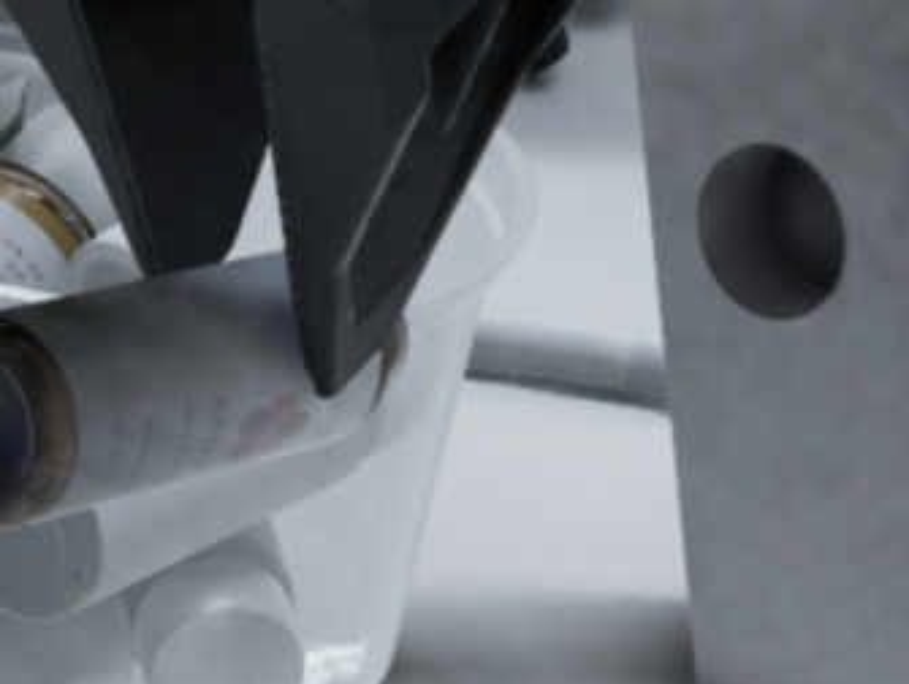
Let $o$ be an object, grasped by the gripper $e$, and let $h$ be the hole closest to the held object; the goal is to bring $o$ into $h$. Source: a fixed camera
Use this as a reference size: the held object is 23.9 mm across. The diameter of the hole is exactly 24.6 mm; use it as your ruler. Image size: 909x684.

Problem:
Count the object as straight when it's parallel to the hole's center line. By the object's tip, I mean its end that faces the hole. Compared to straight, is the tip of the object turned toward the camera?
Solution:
No
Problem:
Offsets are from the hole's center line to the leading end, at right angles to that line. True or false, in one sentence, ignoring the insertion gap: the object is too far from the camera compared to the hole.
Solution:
False, it is not too far from the camera.
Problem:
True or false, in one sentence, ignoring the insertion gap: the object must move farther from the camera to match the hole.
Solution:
True, it must move farther from the camera.
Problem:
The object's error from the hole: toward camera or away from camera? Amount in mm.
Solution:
Toward camera, 3.6 mm.
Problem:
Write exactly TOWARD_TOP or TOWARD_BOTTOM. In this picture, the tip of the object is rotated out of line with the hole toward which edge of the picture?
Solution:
TOWARD_BOTTOM
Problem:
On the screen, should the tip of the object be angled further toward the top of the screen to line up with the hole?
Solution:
Yes
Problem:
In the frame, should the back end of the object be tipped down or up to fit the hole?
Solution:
down
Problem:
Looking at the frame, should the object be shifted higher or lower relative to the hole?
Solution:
Lower
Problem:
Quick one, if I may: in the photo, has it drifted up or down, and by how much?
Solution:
Up, 5.1 mm
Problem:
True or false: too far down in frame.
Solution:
False
